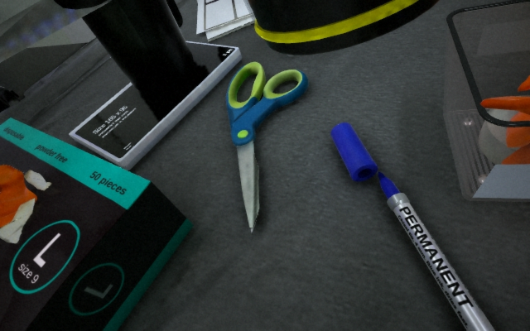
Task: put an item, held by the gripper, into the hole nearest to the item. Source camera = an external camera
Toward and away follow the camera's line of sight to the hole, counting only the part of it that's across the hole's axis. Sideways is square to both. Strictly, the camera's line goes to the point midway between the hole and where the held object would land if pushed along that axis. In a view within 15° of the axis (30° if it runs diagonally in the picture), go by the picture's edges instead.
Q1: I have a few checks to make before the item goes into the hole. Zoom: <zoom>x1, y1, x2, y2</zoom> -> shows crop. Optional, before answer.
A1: <zoom>330, 130, 430, 230</zoom>
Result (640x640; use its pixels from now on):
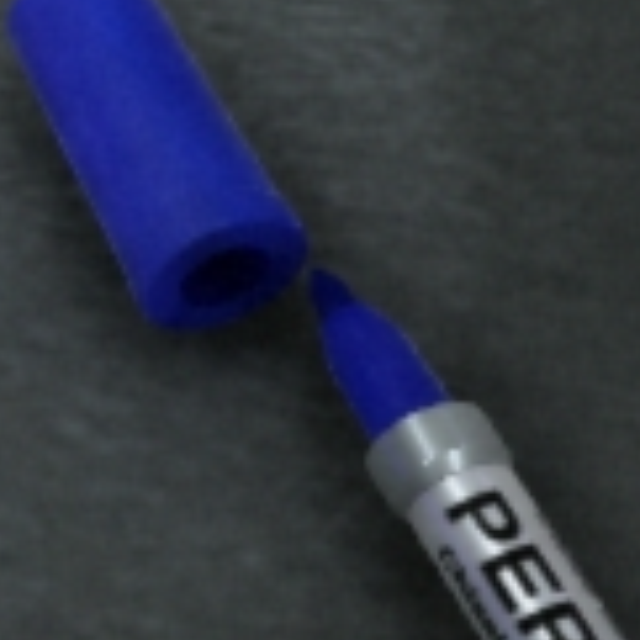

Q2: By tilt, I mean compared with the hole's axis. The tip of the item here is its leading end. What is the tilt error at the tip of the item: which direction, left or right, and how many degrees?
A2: Left, 2°

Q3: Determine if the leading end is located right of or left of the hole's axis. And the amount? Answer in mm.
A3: 8 mm right

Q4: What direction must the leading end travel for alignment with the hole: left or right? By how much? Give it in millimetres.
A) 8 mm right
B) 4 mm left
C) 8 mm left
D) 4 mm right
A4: C

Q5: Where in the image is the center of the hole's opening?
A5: (225, 277)

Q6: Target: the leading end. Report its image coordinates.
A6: (314, 271)

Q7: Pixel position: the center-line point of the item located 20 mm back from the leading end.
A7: (408, 417)

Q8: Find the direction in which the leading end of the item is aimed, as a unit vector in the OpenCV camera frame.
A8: [-0.21, -0.72, 0.66]

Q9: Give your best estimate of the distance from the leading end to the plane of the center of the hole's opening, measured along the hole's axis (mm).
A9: 3

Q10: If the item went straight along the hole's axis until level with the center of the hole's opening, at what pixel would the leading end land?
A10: (304, 254)

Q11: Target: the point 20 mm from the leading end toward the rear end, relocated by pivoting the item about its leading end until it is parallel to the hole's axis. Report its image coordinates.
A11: (403, 421)

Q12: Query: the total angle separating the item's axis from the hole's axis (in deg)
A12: 2
